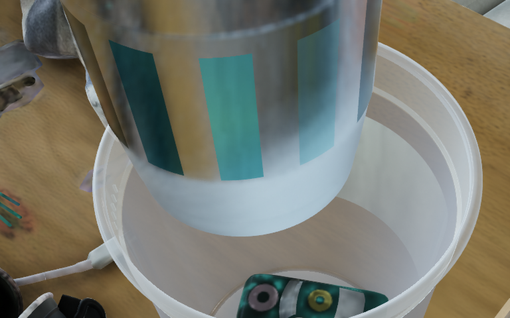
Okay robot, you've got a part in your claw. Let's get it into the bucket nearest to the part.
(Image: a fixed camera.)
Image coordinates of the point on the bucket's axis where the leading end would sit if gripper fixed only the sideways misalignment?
(284, 155)

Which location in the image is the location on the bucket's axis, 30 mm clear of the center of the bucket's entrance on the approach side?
(279, 93)

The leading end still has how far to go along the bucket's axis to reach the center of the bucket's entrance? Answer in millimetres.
2.1 mm

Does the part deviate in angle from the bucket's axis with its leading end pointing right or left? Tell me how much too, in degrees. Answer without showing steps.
0 deg

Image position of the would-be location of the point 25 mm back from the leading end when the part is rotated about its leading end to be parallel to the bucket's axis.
(239, 94)

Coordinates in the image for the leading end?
(246, 149)

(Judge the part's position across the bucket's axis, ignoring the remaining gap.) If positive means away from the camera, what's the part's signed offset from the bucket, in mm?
+3.7 mm

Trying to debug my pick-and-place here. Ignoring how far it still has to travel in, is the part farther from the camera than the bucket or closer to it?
Farther

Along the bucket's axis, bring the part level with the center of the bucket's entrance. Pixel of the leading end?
(246, 153)

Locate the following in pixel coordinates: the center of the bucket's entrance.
(284, 159)
